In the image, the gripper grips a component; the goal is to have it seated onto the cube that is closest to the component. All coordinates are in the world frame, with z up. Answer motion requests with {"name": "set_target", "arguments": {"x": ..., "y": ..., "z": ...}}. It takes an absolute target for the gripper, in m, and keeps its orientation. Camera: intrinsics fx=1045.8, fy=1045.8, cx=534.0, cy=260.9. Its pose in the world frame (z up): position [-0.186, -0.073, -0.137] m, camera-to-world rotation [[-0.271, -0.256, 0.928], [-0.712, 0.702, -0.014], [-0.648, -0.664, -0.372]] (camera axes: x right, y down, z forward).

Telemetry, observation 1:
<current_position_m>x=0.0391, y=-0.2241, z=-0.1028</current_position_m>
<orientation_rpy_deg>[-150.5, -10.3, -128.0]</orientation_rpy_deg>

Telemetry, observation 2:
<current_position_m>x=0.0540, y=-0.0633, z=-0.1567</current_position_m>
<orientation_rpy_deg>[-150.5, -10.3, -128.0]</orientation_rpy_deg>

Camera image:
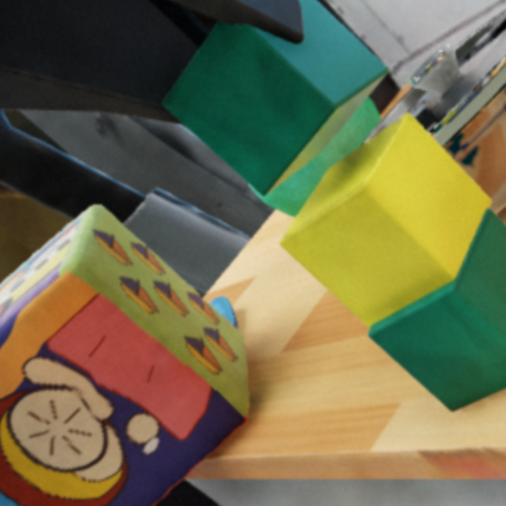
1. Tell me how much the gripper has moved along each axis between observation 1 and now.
x=0.0149, y=0.1608, z=-0.0539

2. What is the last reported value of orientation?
[-150.5, -10.3, -128.0]

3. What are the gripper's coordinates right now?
x=0.0540, y=-0.0633, z=-0.1567
